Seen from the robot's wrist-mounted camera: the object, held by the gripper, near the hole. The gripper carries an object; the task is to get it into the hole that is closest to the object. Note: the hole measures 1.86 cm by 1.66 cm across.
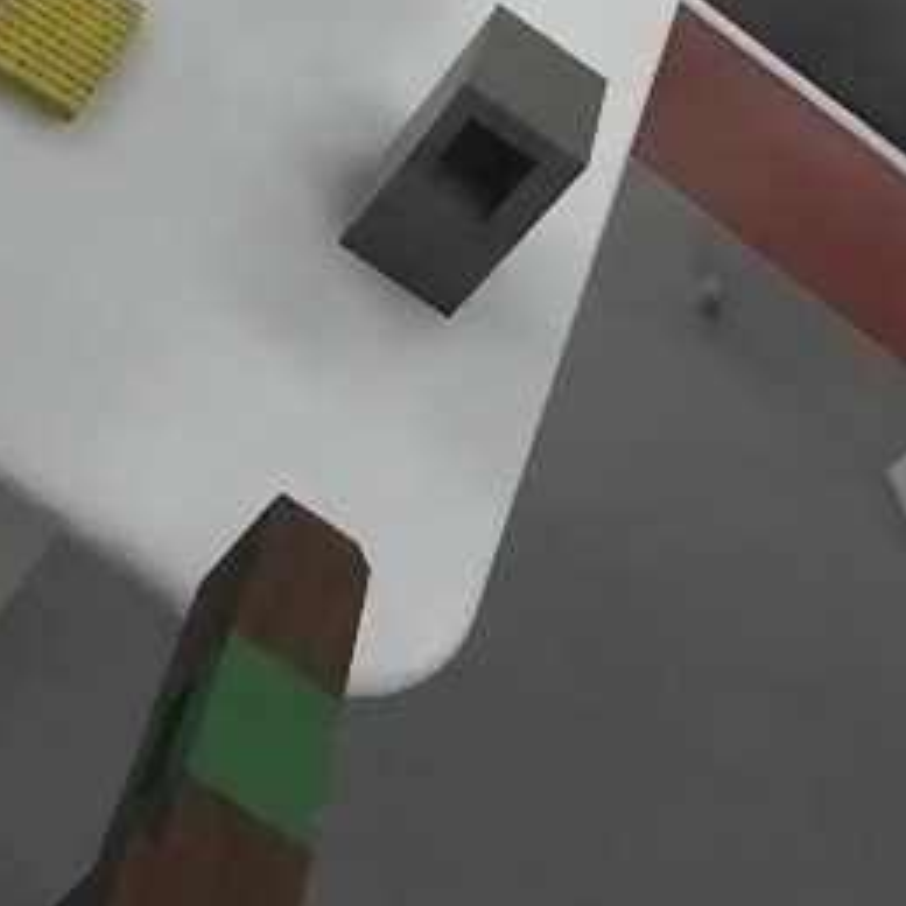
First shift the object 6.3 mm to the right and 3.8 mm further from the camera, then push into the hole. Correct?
Not yet. Tilt the object's back end 4.0° to the left and 6.9° further from the camera, pivoting on its leading end. Then make that move, and slide it straight in.
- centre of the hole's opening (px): (478, 171)
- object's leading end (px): (291, 548)
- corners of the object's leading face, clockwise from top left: (282, 487), (363, 542), (300, 607), (221, 555)
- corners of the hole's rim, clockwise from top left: (471, 116), (538, 163), (484, 224), (420, 179)
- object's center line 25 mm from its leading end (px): (254, 678)
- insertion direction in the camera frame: [0.31, -0.54, 0.79]
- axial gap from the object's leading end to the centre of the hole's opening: 122.1 mm
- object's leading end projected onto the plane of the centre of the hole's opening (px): (455, 145)
